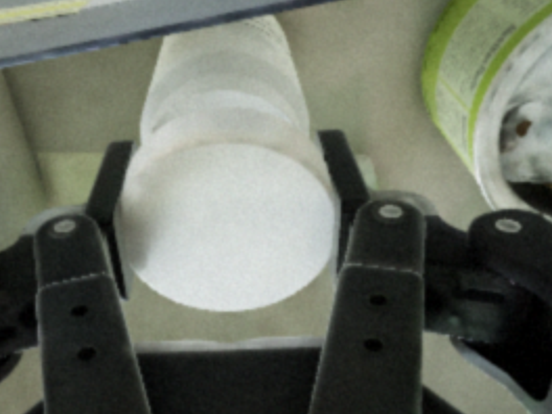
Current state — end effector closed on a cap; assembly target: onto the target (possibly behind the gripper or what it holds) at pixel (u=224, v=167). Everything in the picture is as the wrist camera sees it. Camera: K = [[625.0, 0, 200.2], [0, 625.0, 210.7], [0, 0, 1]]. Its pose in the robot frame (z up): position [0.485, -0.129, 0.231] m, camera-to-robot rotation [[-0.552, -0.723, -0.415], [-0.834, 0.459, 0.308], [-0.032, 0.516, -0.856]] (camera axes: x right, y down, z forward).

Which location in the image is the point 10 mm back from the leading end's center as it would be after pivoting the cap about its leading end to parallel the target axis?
(227, 222)

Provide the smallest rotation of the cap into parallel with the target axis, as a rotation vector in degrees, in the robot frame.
[2, 6, 0]

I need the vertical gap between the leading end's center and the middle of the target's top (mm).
17 mm

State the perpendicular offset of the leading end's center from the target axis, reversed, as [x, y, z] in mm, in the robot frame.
[-0.2, 0.7, 0.0]

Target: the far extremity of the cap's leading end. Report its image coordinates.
(227, 274)

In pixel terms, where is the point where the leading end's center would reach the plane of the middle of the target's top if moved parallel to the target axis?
(226, 165)

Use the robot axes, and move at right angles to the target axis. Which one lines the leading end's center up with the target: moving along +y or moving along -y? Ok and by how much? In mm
+y, 1 mm

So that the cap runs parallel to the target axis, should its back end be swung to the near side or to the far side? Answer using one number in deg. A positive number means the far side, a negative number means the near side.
-6.1

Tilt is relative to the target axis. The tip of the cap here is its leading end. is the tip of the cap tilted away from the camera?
no

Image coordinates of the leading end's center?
(226, 198)

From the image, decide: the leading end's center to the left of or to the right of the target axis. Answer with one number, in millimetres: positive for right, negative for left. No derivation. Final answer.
0

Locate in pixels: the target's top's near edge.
(224, 88)

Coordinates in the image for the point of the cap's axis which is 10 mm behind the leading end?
(227, 226)

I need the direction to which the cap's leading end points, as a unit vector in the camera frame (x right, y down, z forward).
[0.01, -0.60, 0.80]
